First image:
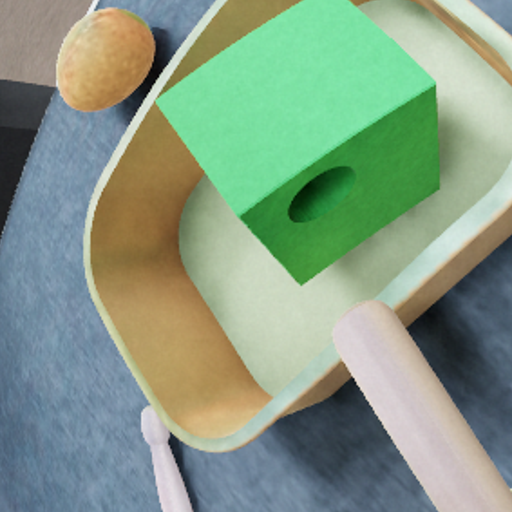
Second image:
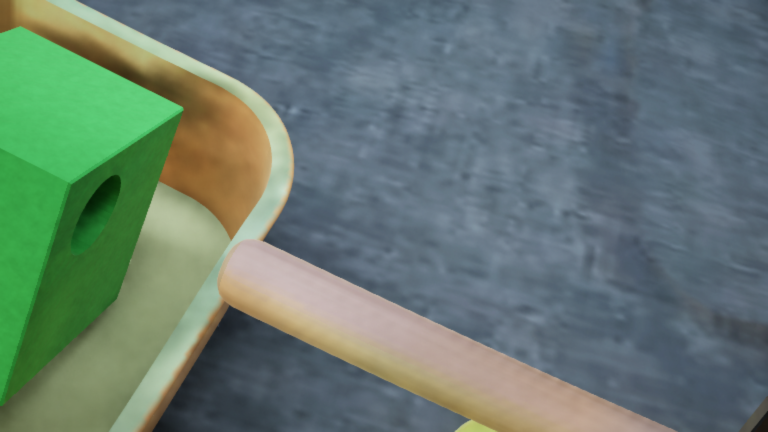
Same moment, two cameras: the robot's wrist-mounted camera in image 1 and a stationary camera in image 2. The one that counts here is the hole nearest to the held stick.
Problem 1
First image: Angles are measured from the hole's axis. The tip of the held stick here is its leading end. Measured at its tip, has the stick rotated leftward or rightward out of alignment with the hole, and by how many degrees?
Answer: Rightward, 1.7°
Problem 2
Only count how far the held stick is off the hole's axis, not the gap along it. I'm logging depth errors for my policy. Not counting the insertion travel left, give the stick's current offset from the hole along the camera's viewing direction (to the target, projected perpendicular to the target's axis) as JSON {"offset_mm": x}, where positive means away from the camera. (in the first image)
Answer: {"offset_mm": -11.9}
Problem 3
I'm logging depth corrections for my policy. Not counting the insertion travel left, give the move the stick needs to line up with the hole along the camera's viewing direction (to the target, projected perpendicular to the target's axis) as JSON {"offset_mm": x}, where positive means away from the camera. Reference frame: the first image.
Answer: {"offset_mm": 11.9}
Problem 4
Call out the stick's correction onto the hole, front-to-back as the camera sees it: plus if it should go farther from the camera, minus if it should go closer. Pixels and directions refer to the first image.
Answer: +11.9 mm
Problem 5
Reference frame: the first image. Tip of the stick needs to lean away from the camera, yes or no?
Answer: No
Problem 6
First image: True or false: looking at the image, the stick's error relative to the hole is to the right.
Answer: False
